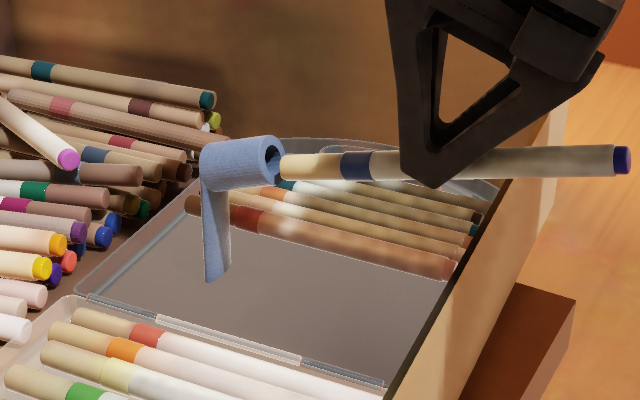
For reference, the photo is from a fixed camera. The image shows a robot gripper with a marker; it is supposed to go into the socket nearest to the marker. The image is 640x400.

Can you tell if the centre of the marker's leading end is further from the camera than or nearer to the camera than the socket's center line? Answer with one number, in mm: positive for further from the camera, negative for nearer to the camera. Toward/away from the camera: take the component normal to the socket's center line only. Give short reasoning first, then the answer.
Leading end at x=284, y=167, socket at x=273, y=159
Gap along the axis ≈ 4.4 mm
Pushed straight in, it lands at x=274, y=169
Its miss has a component of 0.4 px further from the camera
Scale that way ≈ 1.4 px/mm
Offset = 0.4 / 1.4 = 0.3 mm
Answer: 0.3
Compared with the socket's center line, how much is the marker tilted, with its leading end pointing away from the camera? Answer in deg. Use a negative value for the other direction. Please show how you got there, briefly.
If it were straight, the marker would be seen about 59° from end-on
It's seen about 59° from end-on
Its rear end leans 59 - 59 = 0°
Answer: 0
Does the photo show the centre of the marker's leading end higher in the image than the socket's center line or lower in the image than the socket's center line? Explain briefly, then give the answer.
Leading end at x=284, y=167, socket at x=273, y=159
Gap along the axis ≈ 4.4 mm
Pushed straight in, it lands at x=274, y=169
Its miss has a component of 9.1 px toward the bottom of the picture
Scale that way ≈ 2.63 px/mm
Offset = 9.1 / 2.63 = 3.5 mm
Answer: Lower
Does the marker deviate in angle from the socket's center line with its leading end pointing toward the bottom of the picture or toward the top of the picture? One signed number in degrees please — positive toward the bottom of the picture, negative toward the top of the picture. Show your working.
Leading end at x=284, y=167
50 mm back along its center line: x=406, y=165
If it were straight, that would be at x=404, y=153
The difference has a component of 11.7 px toward the bottom of the picture
At about 2.83 px/mm, that's 11.7 / 2.83 = 4.1 mm
Its rear end leans asin(4.1 / 50) = 5° that way, so its leading end points toward the top of the picture
Answer: -5
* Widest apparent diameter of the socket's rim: 30 px
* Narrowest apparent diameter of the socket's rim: 16 px
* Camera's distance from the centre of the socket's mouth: 38.0 cm
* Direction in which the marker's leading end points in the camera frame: [-0.88, 0.00, 0.48]
